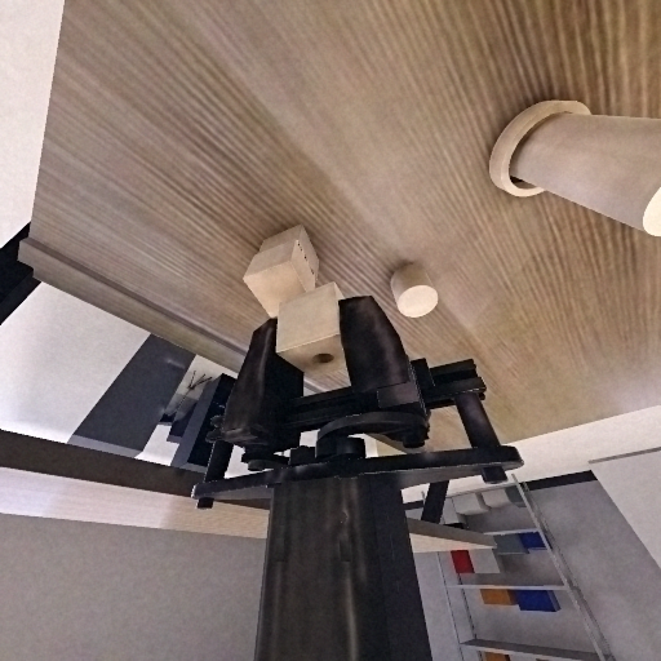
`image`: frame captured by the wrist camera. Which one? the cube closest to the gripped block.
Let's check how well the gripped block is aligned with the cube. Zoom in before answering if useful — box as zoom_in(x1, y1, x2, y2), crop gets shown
zoom_in(200, 180, 420, 400)
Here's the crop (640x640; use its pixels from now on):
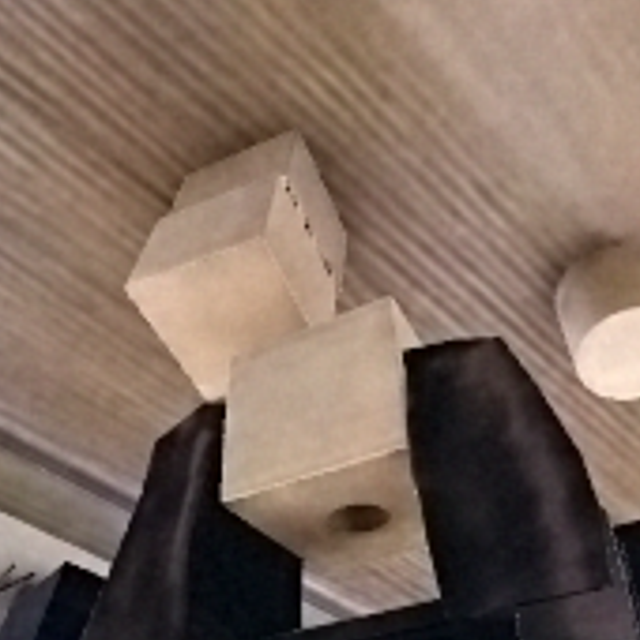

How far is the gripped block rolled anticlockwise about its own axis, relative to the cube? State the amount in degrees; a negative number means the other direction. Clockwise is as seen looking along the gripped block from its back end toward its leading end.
3

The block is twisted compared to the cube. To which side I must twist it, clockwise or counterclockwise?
Clockwise

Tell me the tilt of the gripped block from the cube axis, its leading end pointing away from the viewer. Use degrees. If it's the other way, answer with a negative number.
-11

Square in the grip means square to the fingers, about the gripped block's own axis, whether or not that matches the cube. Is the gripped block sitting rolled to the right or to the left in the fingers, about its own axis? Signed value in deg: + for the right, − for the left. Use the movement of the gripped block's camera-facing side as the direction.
-1

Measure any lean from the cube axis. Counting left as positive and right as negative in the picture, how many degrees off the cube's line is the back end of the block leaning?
-7°

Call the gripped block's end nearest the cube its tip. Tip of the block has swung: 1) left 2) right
1

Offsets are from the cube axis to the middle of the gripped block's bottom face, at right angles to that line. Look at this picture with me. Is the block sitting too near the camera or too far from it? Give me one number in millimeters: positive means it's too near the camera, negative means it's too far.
+9 mm

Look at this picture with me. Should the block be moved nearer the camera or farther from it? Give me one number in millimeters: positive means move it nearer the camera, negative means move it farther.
-9 mm

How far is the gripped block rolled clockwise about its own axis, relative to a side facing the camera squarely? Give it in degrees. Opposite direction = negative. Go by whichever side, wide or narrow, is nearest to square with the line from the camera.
-24

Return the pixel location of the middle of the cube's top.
[231, 327]

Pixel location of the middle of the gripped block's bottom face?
[348, 377]

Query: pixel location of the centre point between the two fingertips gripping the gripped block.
[349, 419]

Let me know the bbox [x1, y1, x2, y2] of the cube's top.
[120, 235, 332, 403]

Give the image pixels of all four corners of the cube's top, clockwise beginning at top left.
[120, 288], [261, 235], [332, 364], [206, 403]

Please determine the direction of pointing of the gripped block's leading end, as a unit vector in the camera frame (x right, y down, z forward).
[-0.08, -0.83, 0.55]

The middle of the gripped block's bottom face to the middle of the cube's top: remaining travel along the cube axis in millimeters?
20 mm

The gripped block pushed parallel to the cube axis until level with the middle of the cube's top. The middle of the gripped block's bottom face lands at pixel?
[351, 312]

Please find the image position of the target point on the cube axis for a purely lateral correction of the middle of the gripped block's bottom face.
[213, 393]

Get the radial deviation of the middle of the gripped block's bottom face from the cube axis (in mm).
24
